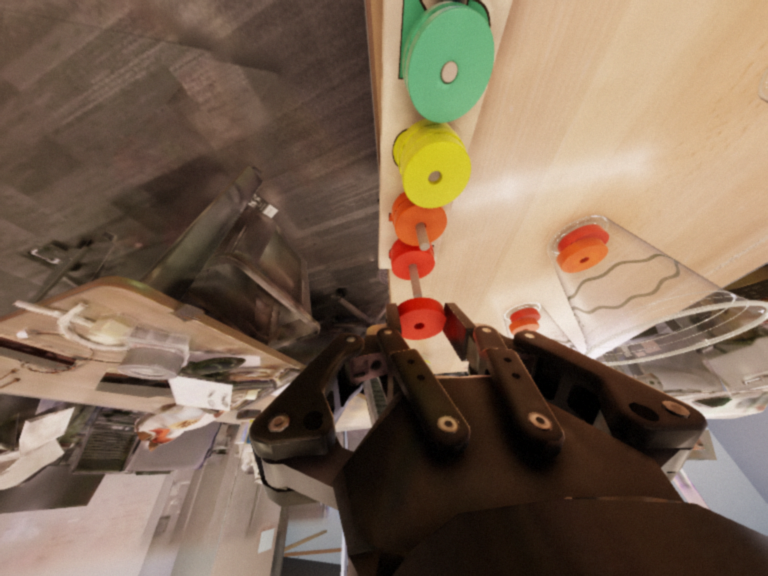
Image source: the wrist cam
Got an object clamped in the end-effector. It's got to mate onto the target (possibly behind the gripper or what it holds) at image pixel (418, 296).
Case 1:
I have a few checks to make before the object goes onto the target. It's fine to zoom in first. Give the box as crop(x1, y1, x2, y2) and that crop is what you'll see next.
crop(390, 250, 490, 350)
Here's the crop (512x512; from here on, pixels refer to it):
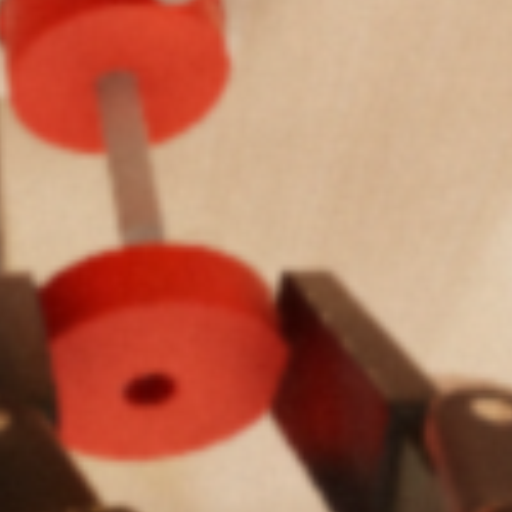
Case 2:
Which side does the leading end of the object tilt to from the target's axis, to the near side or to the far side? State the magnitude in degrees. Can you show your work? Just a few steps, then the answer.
If it were straight, the object would be seen about 60° from end-on
It's seen about 53° from end-on
Its back end leans 60 - 53 = 7° to the near side, so its leading end points to the far side
So: Far side, 7 degrees
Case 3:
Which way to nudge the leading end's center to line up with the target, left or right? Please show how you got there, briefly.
Leading end at [142, 328], target at [143, 239]
Gap along the axis ≈ 16.4 mm
Pushed straight on, it lands at [126, 233]
Its miss has a component of 15.6 px left
Scale that way ≈ 6.77 px/mm
Offset = 15.6 / 6.77 = 2.3 mm
So: Right
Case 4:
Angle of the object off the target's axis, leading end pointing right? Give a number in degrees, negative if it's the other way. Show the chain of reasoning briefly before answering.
Leading end at [142, 328]
10 mm back along its center line: [154, 387]
If it were straight, that would be at [153, 392]
The difference has a component of 1.2 px right
At about 7.49 px/mm, that's 1.2 / 7.49 = 0.2 mm
Its back end leans asin(0.2 / 10) = 1° that way, so its leading end points left
So: -1
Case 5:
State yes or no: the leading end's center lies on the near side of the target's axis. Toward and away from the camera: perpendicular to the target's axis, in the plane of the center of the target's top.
Yes
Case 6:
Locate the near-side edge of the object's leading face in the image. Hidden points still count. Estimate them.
[126, 243]
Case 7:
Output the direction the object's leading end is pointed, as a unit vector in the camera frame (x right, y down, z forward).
[-0.05, -0.72, 0.70]
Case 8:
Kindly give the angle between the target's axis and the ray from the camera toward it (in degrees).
56 degrees
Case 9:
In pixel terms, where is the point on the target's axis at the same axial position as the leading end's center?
[160, 333]
